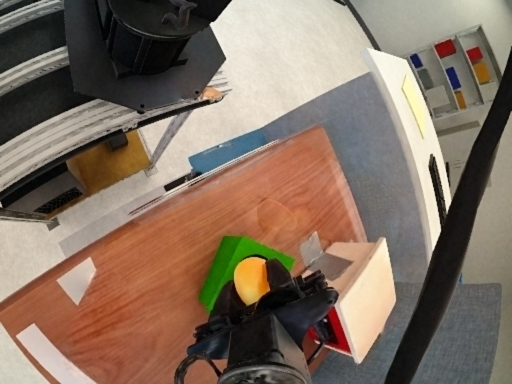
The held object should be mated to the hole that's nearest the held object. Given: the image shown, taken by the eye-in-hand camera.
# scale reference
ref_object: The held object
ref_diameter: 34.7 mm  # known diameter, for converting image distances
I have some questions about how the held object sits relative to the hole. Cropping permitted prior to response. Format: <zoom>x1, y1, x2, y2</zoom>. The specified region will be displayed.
<zoom>190, 230, 290, 330</zoom>
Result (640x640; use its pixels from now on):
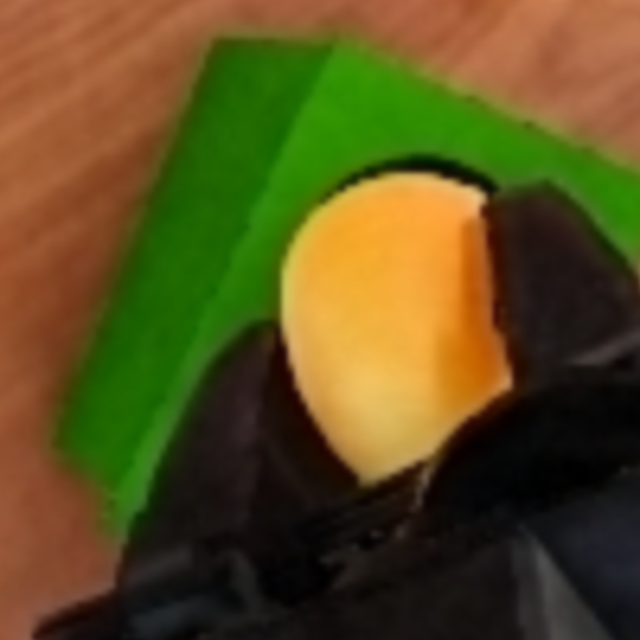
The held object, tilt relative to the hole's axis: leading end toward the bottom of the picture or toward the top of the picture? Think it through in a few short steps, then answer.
Leading end at (410, 288)
30 mm back along its center line: (409, 392)
If it were straight, that would be at (416, 313)
The difference has a component of 80.9 px toward the bottom of the picture
At about 8.24 px/mm, that's 80.9 / 8.24 = 9.8 mm
Its back end leans asin(9.8 / 30) = 19° that way, so its leading end points toward the top of the picture
Answer: Up
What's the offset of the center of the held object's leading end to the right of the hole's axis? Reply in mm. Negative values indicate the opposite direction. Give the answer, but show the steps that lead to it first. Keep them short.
Leading end at (410, 288), hole at (420, 279)
Gap along the axis ≈ 11.1 mm
Pushed straight in, it lands at (408, 281)
Its miss has a component of 12.7 px left
Scale that way ≈ 6.94 px/mm
Offset = 12.7 / 6.94 = 1.8 mm
Answer: -1.8
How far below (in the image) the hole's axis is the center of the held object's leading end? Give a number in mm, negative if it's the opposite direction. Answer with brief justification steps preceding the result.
Leading end at (410, 288), hole at (420, 279)
Gap along the axis ≈ 11.1 mm
Pushed straight in, it lands at (408, 281)
Its miss has a component of 2.2 px toward the bottom of the picture
Scale that way ≈ 6.76 px/mm
Offset = 2.2 / 6.76 = 0.3 mm
Answer: 0.3
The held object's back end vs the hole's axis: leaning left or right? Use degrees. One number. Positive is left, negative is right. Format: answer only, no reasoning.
2
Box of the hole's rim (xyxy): [294, 155, 546, 400]
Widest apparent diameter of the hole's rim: 251 px
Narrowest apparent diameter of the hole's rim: 243 px
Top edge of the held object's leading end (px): (409, 172)
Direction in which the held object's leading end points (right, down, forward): [0.00, -0.06, 1.00]
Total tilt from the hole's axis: 19°
